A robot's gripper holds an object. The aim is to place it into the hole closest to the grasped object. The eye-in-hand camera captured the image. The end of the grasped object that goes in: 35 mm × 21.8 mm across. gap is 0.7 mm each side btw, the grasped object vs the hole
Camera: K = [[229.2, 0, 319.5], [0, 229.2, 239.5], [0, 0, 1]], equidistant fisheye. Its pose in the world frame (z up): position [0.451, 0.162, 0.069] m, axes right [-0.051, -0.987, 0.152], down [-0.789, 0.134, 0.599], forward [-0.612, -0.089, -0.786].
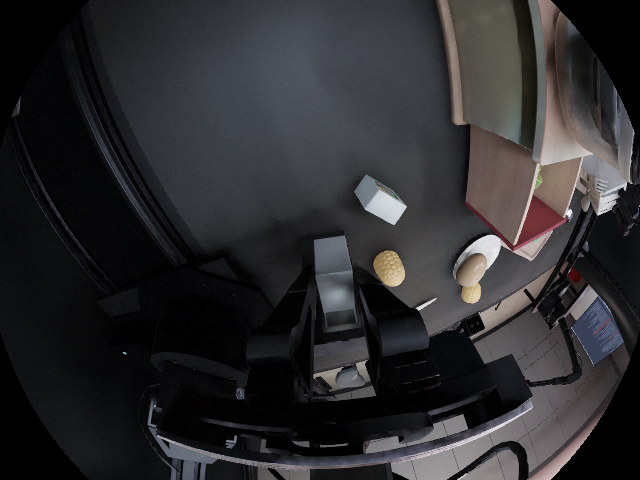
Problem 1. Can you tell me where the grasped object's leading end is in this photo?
(336, 291)
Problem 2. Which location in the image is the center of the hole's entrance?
(338, 304)
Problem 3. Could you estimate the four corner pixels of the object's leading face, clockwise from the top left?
(321, 276), (348, 272), (355, 309), (323, 313)
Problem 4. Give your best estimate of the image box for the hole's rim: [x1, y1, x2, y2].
[321, 284, 358, 327]
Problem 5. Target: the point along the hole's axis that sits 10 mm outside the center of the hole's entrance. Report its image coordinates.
(337, 296)
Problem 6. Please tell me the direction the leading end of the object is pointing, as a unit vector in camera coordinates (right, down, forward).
[0.14, 0.79, 0.59]
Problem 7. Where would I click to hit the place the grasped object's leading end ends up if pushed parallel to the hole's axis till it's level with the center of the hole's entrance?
(338, 303)
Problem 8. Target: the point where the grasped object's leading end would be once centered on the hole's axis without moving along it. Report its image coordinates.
(337, 293)
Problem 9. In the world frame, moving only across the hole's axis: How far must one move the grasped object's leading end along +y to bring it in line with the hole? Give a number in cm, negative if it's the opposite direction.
0.00
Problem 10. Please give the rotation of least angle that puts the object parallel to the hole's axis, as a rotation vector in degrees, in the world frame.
[0, -2, 0]
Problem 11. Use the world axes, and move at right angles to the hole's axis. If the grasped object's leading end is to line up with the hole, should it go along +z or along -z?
+z
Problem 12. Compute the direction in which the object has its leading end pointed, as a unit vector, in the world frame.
[-1.00, -0.09, 0.03]
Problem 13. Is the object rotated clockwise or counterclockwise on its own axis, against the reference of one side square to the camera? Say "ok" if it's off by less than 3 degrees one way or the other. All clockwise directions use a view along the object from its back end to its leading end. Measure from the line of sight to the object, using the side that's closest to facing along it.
ok
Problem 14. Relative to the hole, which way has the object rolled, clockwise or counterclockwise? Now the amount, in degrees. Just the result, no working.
Clockwise, 1 degree
